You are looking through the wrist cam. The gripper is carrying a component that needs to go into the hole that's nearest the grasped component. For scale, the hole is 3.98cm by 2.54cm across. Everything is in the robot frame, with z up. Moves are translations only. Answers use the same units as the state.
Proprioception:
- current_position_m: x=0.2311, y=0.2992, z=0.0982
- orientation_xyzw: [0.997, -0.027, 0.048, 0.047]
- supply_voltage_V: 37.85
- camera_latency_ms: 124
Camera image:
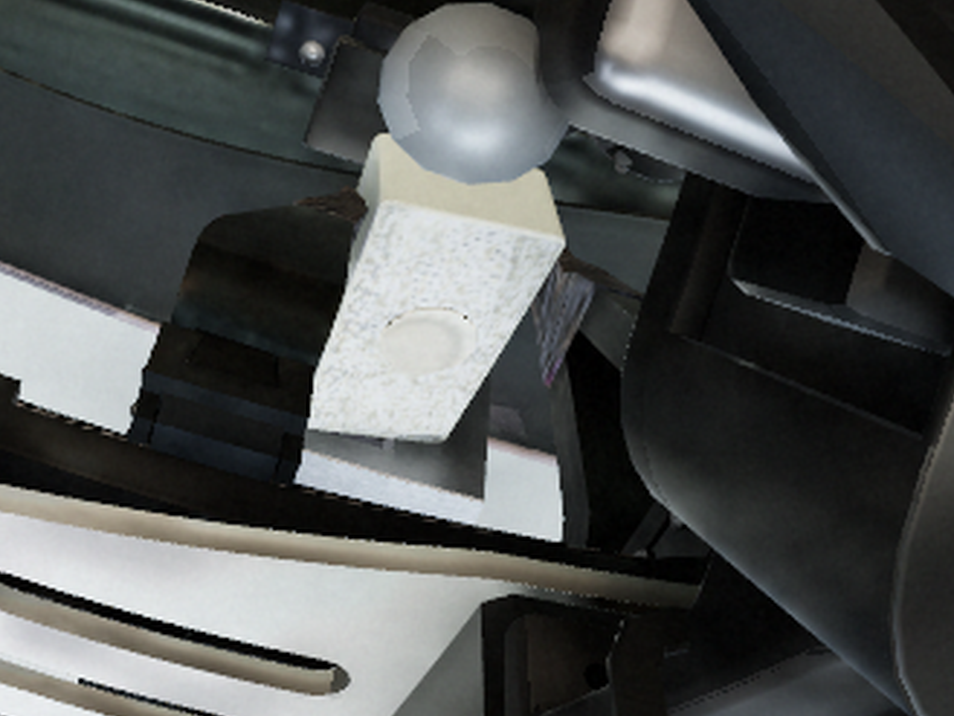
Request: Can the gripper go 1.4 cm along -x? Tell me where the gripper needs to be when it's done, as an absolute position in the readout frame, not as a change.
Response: x=0.2171, y=0.2992, z=0.0982
